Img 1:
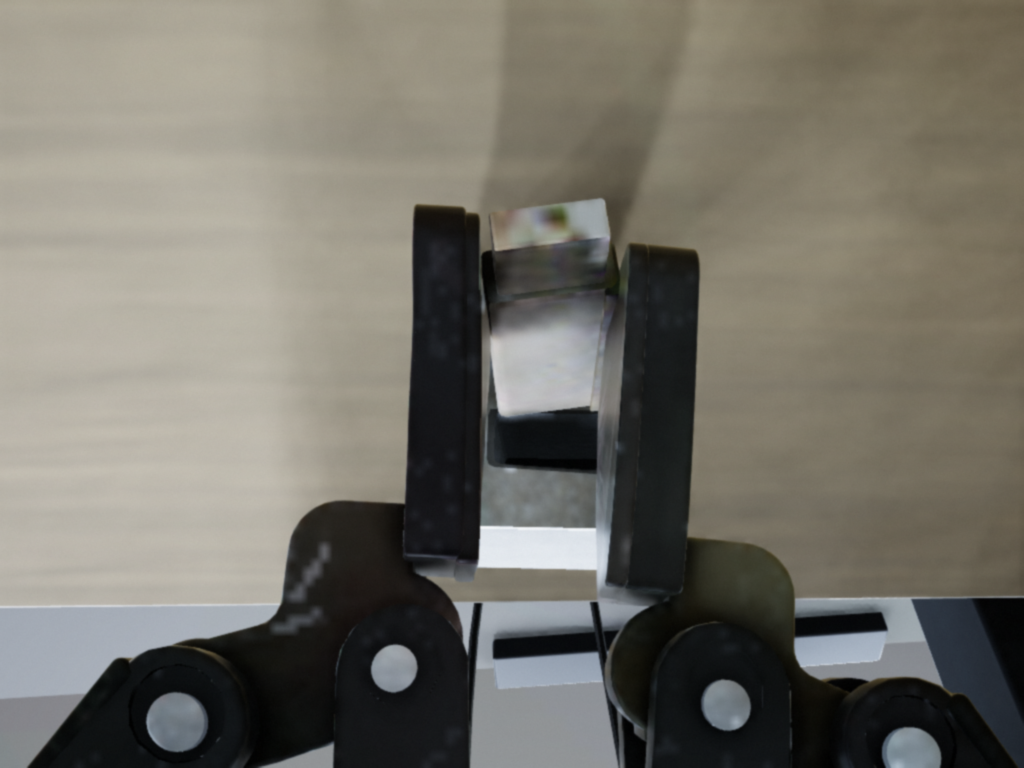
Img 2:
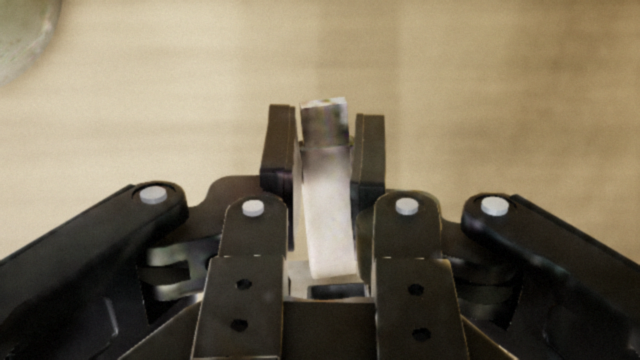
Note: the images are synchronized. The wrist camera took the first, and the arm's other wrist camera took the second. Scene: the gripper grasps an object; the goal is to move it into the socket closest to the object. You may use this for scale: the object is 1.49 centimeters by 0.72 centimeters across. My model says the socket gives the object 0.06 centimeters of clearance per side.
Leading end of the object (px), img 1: (548,393)
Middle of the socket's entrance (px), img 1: (550,441)
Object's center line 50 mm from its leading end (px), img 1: (551,239)
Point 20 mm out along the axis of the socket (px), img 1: (547,403)
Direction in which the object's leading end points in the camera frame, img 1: [0.02, 0.32, 0.95]
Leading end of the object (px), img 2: (336,271)
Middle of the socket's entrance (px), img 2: (338,294)
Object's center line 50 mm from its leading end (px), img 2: (324,114)
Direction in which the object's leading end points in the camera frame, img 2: [0.07, 0.87, 0.49]
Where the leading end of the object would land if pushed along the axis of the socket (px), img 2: (337,280)
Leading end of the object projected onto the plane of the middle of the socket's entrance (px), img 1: (548,399)
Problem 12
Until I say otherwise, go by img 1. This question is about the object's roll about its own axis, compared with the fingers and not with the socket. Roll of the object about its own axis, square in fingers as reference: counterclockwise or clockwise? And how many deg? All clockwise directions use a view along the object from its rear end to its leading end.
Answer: Counterclockwise, 9°
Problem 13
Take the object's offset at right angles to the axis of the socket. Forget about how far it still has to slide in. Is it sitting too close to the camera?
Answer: No
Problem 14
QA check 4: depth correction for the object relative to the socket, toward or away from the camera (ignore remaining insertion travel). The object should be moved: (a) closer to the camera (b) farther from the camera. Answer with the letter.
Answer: a
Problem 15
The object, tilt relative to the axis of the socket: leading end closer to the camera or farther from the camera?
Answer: Closer
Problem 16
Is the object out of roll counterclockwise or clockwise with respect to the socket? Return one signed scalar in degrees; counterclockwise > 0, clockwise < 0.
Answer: 9
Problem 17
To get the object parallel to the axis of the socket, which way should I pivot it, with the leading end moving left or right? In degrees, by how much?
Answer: Right, 1°
